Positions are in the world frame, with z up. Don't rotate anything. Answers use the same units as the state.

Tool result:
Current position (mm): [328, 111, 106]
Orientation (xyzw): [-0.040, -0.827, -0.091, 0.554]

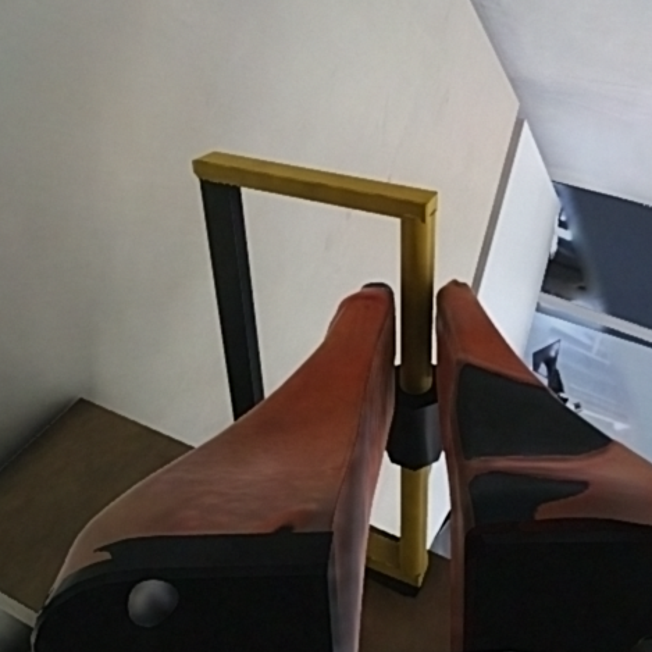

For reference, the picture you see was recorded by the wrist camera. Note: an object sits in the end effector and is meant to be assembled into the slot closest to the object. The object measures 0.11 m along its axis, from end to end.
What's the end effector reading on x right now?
328 mm
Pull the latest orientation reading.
[-0.040, -0.827, -0.091, 0.554]
